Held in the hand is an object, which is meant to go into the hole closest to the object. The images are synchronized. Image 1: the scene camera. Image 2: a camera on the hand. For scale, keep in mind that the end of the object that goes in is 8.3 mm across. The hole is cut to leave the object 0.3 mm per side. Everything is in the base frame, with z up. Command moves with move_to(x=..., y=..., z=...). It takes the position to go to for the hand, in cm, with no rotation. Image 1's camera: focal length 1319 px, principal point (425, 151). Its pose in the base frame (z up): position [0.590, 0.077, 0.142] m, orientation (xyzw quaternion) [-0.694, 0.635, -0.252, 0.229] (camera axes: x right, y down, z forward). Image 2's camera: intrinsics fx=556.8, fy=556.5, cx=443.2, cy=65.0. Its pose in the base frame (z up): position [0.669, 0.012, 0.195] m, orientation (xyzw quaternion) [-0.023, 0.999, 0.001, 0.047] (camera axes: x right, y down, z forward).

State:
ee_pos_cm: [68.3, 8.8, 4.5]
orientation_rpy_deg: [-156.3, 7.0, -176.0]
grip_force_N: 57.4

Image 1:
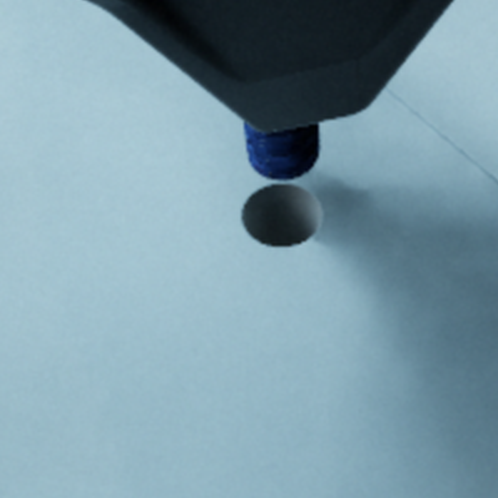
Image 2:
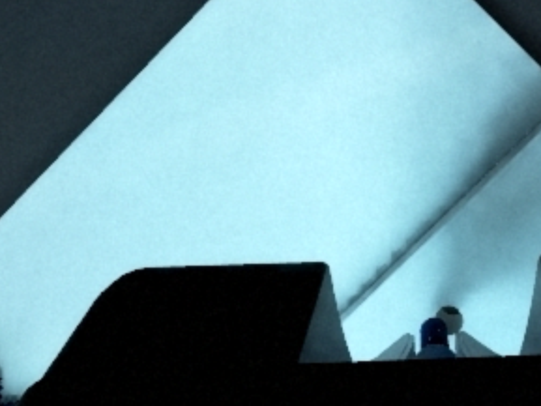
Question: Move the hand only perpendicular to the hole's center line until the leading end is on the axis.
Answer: move_to(x=67.9, y=8.8, z=4.5)

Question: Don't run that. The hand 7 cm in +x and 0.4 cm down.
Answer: move_to(x=75.3, y=8.8, z=4.1)
